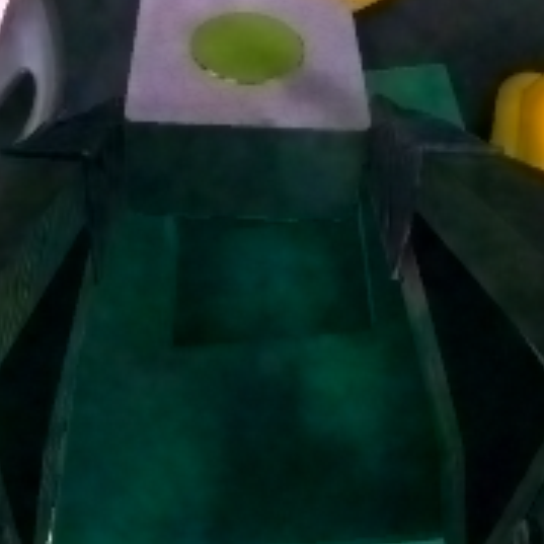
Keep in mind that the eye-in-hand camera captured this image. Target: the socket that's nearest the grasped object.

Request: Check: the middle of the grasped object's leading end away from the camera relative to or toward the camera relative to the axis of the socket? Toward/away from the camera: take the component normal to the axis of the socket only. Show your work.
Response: Leading end at (239, 140), socket at (263, 255)
Gap along the axis ≈ 18.7 mm
Pushed straight in, it lands at (252, 212)
Its miss has a component of 44.5 px away from the camera
Scale that way ≈ 3.97 px/mm
Offset = 44.5 / 3.97 = 11.2 mm
=> Away

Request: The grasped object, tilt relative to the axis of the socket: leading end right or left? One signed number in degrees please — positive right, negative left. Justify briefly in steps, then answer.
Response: Leading end at (239, 140)
20 mm back along its center line: (246, 52)
If it were straight, that would be at (223, 49)
The difference has a component of 22.5 px right
At about 6.18 px/mm, that's 22.5 / 6.18 = 3.6 mm
Its rear end leans asin(3.6 / 20) = 10° that way, so its leading end points left
=> -10

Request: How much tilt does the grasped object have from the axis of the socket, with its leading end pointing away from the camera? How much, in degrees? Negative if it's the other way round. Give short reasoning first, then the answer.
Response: Leading end at (239, 140)
20 mm back along its center line: (246, 52)
If it were straight, that would be at (223, 49)
The difference has a component of 4.5 px toward the camera
At about 3.63 px/mm, that's 4.5 / 3.63 = 1.2 mm
Its rear end leans asin(1.2 / 20) = 3° that way, so its leading end points away from the camera
=> +3

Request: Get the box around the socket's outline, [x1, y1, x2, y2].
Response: [155, 172, 376, 347]

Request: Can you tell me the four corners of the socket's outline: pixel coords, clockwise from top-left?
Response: (167, 191), (355, 172), (376, 329), (155, 347)

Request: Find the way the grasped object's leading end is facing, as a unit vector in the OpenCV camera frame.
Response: [-0.01, 0.77, 0.64]

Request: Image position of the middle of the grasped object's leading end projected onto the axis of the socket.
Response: (251, 183)
